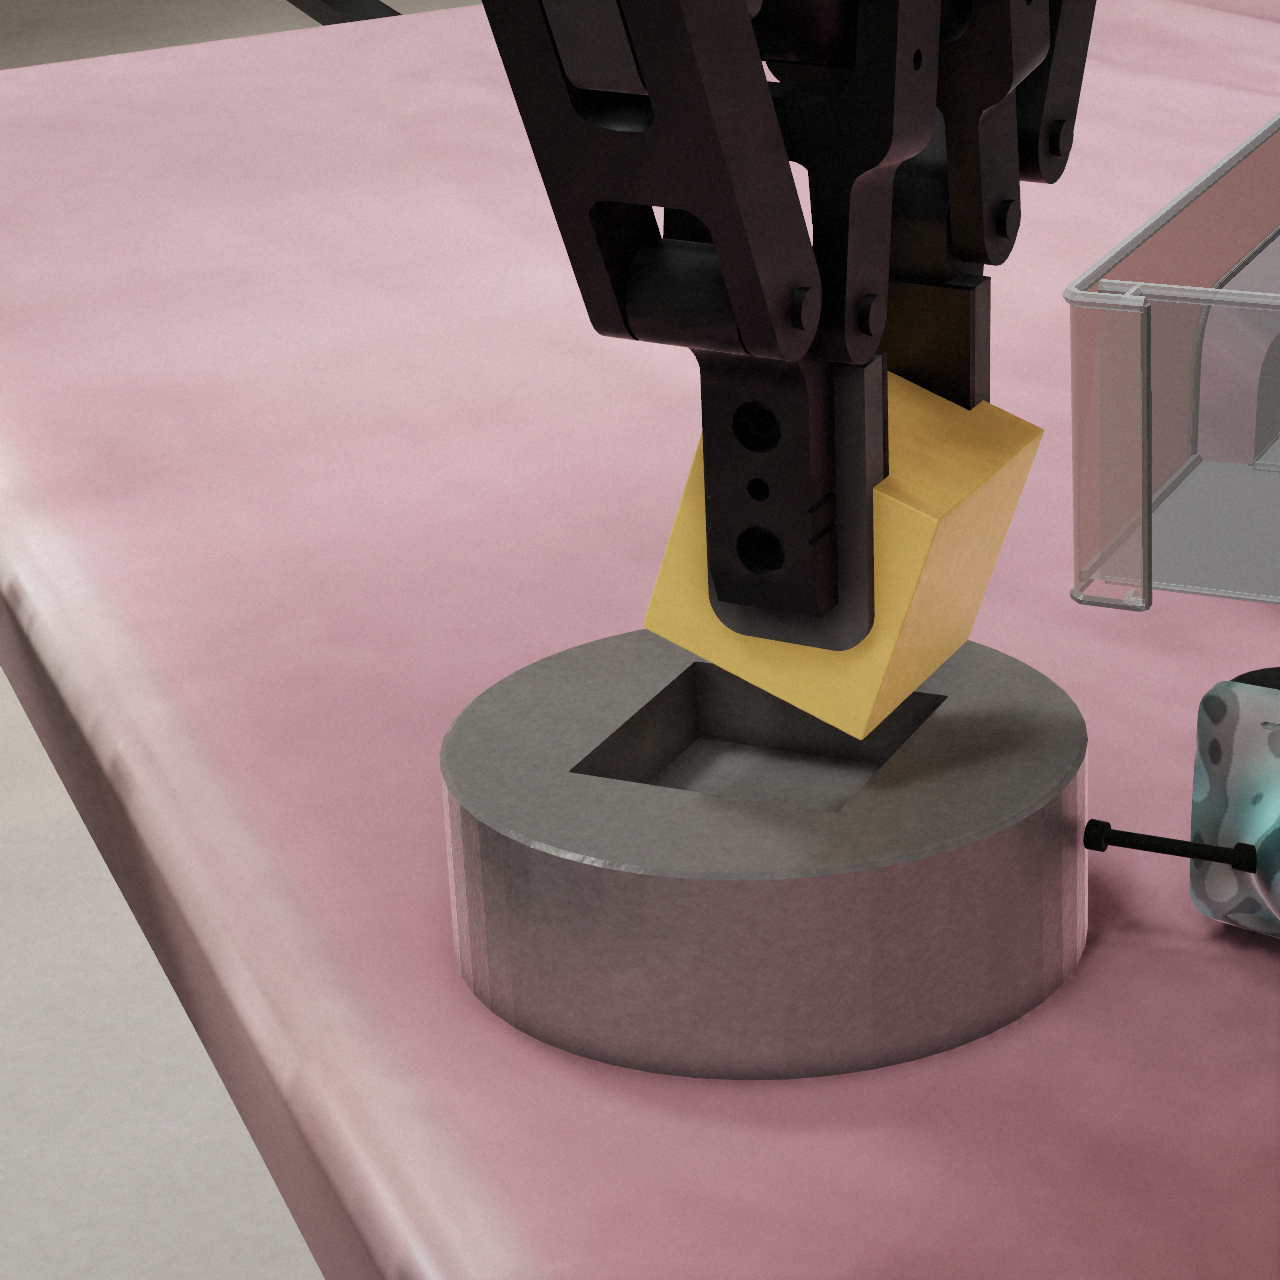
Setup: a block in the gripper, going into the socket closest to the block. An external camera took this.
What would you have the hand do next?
Swing the block's top 17° to the left and 10° further from the camera, pivoting on its lower end. Turn it 2° anticlockwise, as seen from its top. Shift the block 6.5 mm to the left and 2.9 mm further from the camera. Then slide it straight in.
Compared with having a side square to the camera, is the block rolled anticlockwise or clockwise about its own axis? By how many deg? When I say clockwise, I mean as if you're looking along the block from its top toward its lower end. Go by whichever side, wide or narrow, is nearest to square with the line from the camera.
17° clockwise
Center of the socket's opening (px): (762, 733)
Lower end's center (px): (808, 633)
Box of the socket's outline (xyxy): [567, 661, 949, 813]
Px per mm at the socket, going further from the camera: 3.0
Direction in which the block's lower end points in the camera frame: [-0.25, 0.82, 0.52]
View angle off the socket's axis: 66°
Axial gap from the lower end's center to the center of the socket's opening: 15.2 mm
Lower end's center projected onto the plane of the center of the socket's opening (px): (811, 740)
